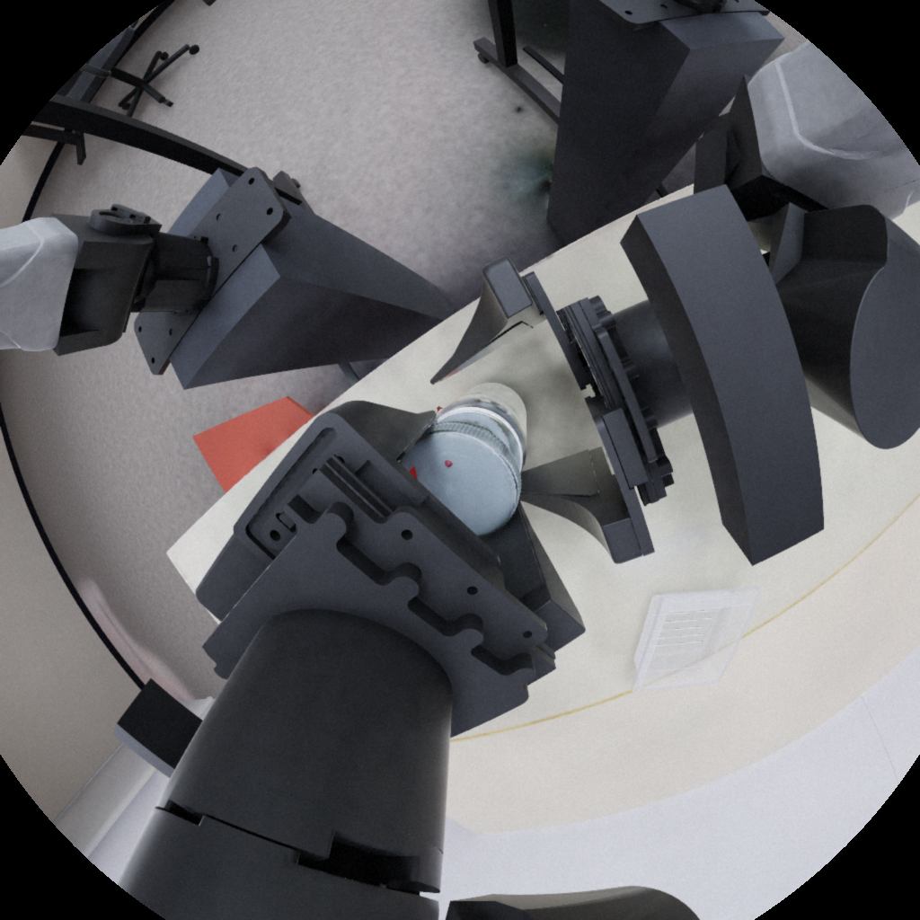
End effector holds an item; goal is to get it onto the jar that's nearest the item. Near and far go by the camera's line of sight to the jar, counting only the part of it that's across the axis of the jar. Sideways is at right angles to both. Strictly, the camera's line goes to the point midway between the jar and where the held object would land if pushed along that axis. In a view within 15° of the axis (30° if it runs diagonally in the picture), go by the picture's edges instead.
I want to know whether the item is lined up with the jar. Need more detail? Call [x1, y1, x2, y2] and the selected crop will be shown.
[340, 380, 560, 600]
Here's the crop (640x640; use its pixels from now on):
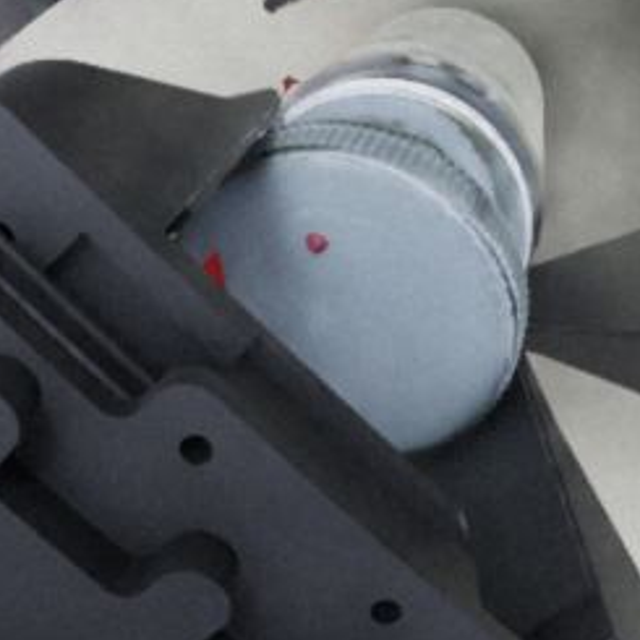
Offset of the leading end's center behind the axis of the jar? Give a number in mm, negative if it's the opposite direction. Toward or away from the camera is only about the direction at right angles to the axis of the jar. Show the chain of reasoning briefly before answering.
Leading end at x=353, y=283, jar at x=378, y=235
Gap along the axis ≈ 6.7 mm
Pushed straight on, it lands at x=360, y=268
Its miss has a component of 38.1 px away from the viewer
Scale that way ≈ 6.15 px/mm
Offset = 38.1 / 6.15 = 6.2 mm
Answer: 6.2
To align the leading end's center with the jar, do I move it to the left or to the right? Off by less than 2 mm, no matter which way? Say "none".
none
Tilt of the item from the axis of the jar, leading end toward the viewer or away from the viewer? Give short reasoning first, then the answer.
If it were straight, the item would be seen about 22° from end-on
It's seen about 34° from end-on
Its rear end leans 34 - 22 = 12° away from the viewer, so its leading end points toward the viewer
Answer: toward
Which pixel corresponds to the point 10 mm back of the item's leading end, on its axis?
x=334, y=318
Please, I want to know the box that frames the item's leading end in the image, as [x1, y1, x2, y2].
[189, 118, 529, 426]
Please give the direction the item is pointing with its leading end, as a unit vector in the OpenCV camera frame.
[0.27, -0.45, 0.85]
